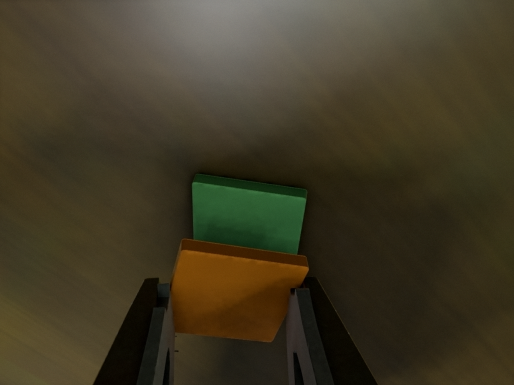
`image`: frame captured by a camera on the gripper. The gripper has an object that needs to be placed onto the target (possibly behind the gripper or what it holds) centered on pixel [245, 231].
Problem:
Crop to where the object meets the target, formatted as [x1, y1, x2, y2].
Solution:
[140, 155, 370, 385]
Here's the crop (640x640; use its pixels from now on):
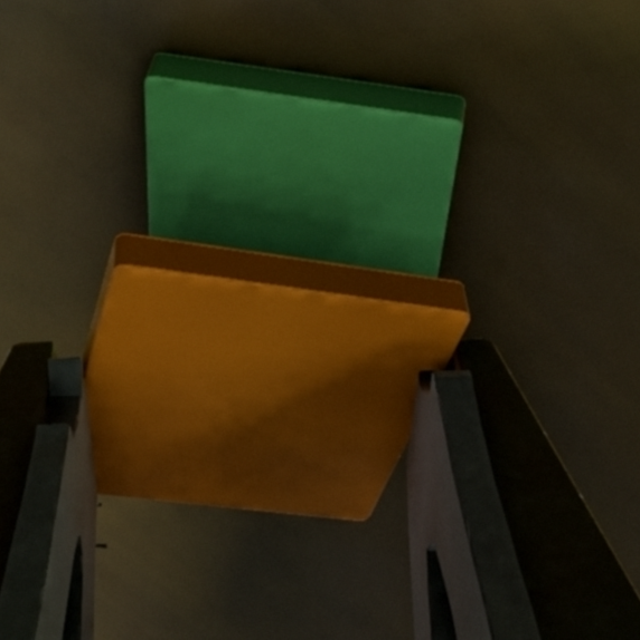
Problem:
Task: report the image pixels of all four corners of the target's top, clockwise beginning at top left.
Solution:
x=142, y=75, x=464, y=122, x=429, y=332, x=149, y=288
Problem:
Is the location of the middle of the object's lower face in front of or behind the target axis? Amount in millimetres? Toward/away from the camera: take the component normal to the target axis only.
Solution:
0 mm
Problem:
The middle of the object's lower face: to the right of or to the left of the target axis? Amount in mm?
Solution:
0 mm
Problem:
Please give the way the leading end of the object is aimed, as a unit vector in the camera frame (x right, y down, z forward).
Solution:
[-0.08, -0.64, 0.76]
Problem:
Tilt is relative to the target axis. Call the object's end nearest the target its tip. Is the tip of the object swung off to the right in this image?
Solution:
No.
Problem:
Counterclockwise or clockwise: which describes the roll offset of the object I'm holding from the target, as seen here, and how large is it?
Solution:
Clockwise, 13°.
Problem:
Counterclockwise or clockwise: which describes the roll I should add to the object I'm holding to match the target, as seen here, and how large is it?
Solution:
Counterclockwise, 13°.
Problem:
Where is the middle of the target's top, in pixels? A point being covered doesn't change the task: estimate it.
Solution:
x=294, y=212
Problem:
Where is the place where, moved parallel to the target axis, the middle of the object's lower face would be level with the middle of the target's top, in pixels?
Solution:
x=290, y=210
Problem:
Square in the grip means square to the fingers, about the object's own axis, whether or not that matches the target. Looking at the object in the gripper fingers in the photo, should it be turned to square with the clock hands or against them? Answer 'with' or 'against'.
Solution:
against
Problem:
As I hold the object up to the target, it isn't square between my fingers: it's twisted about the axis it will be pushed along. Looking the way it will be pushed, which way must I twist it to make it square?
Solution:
Counterclockwise
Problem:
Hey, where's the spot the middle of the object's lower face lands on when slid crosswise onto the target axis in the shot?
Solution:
x=257, y=373
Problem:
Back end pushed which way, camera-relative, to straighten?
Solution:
Away from the camera.
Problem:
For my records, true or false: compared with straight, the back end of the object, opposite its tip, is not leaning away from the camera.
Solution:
True
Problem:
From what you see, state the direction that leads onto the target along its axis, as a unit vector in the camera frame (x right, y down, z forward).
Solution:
[0.15, -0.65, 0.74]
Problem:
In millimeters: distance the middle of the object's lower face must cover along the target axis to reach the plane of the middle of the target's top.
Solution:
17 mm
